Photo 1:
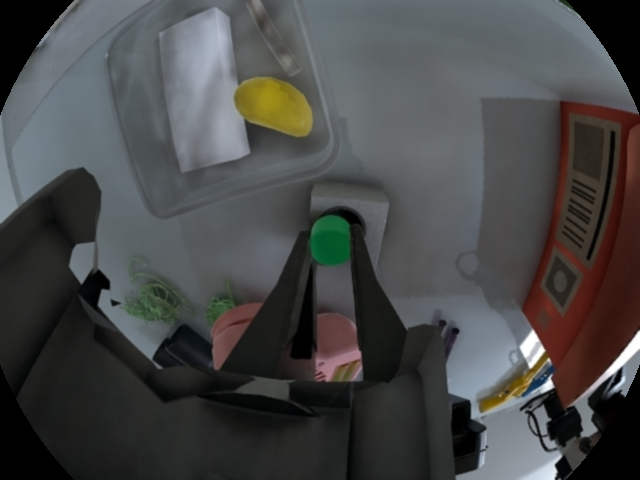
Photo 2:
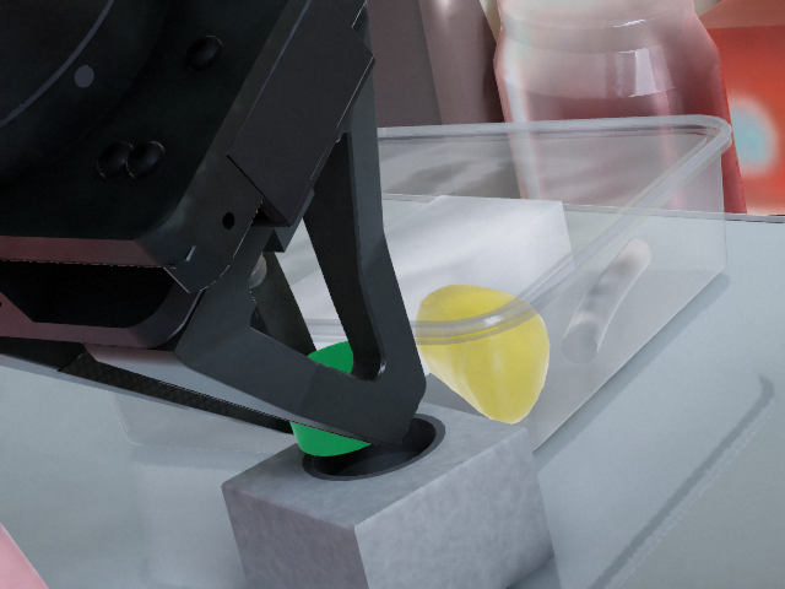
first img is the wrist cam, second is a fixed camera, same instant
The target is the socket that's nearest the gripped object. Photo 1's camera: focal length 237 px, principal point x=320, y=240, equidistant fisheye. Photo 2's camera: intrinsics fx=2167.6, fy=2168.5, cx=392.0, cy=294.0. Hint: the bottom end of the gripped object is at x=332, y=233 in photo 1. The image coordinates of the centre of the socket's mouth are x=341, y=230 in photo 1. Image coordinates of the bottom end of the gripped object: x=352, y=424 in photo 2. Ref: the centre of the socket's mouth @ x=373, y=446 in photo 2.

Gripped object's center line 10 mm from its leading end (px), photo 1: x=331, y=245
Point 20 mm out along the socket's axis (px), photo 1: x=340, y=251
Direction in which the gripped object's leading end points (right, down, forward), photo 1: [0.09, -0.59, 0.81]
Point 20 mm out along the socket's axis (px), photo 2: x=349, y=346
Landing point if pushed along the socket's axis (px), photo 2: x=357, y=442
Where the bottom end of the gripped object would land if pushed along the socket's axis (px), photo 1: x=332, y=230
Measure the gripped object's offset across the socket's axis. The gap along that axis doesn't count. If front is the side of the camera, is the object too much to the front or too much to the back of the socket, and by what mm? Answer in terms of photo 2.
Too much to the back, 3.6 mm.
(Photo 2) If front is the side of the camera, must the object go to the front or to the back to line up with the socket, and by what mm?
To the front, 3.6 mm.
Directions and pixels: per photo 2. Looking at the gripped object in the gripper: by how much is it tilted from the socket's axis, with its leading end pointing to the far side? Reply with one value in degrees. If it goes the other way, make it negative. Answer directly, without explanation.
4
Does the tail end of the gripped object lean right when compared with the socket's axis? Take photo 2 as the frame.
No
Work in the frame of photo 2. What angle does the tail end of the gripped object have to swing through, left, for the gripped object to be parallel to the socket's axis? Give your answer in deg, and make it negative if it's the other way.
-5
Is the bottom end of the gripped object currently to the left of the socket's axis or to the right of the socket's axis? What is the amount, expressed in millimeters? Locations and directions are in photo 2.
2.8 mm left
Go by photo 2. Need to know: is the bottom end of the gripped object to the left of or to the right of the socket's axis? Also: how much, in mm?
2.8 mm left
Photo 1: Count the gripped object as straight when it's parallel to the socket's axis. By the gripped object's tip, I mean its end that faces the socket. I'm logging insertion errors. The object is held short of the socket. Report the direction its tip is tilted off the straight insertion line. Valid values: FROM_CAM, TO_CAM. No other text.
TO_CAM
